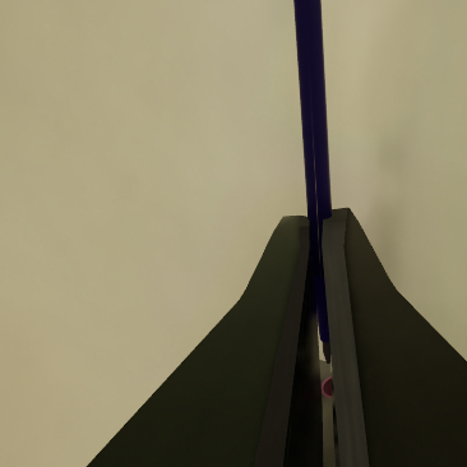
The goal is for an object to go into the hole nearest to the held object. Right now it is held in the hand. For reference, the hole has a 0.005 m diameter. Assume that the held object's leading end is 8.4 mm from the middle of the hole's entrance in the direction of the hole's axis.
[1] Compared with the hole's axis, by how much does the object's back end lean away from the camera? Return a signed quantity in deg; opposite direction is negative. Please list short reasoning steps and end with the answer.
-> If it were straight, the object would be seen about 49° from end-on
It's seen about 50° from end-on
Its back end leans 50 - 49 = 1° away from the camera, so its leading end points toward the camera
Final answer: 1

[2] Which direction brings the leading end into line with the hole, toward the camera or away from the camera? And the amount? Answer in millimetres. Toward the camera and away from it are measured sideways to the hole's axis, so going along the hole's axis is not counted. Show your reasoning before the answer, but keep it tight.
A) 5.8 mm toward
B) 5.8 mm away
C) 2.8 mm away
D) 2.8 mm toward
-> Leading end at (328, 362), hole at (336, 386)
Gap along the axis ≈ 8.4 mm
Pushed straight in, it lands at (337, 397)
Its miss has a component of 10.8 px toward the camera
Scale that way ≈ 3.87 px/mm
Offset = 10.8 / 3.87 = 2.8 mm
Final answer: C

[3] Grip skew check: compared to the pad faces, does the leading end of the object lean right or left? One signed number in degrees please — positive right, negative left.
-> 0

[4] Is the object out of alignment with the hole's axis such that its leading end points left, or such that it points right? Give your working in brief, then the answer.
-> Leading end at (328, 362)
50 mm back along its center line: (313, 104)
If it were straight, that would be at (267, 114)
The difference has a component of 47.3 px right
At about 6.46 px/mm, that's 47.3 / 6.46 = 7.3 mm
Its back end leans asin(7.3 / 50) = 8° that way, so its leading end points left
Final answer: Left

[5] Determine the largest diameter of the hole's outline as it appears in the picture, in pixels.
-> 27

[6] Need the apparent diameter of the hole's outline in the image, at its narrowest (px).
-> 19

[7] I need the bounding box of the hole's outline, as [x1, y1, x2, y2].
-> [323, 376, 349, 396]

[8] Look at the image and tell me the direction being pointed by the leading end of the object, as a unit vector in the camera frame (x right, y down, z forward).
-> [0.05, 0.92, 0.38]

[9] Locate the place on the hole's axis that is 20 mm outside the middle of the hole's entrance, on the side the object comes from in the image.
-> (315, 302)

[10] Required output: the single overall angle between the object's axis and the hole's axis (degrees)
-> 9

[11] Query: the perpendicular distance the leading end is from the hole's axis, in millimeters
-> 2.8
